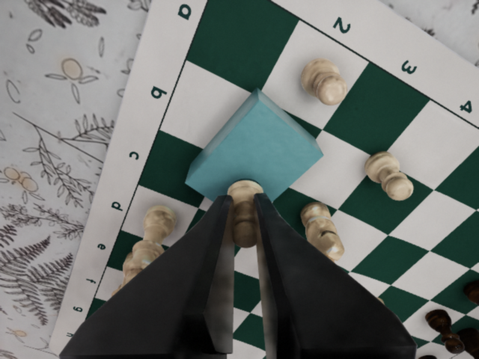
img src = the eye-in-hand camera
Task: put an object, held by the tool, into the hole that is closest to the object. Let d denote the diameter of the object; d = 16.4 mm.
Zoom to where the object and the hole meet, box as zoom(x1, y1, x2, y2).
zoom(160, 120, 320, 280)
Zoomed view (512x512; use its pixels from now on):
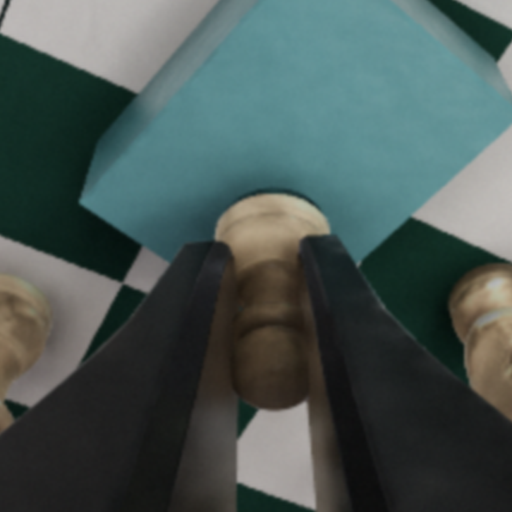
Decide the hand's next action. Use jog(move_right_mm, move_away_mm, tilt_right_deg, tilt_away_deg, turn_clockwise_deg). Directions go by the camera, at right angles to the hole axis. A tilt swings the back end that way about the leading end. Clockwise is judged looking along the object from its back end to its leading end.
jog(0.0, 6.5, 0, -10, 0)
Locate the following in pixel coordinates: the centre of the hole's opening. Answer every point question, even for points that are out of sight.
[272, 235]
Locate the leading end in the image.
[272, 235]
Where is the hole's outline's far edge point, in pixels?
[273, 280]
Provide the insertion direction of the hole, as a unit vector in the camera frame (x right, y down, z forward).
[0.01, -0.52, 0.85]
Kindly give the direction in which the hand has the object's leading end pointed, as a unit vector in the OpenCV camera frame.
[0.01, -0.66, 0.75]
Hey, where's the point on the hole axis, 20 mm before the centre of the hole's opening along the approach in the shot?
[274, 317]
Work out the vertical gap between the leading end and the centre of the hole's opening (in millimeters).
9.7 mm
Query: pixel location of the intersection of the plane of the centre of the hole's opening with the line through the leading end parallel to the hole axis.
[271, 199]
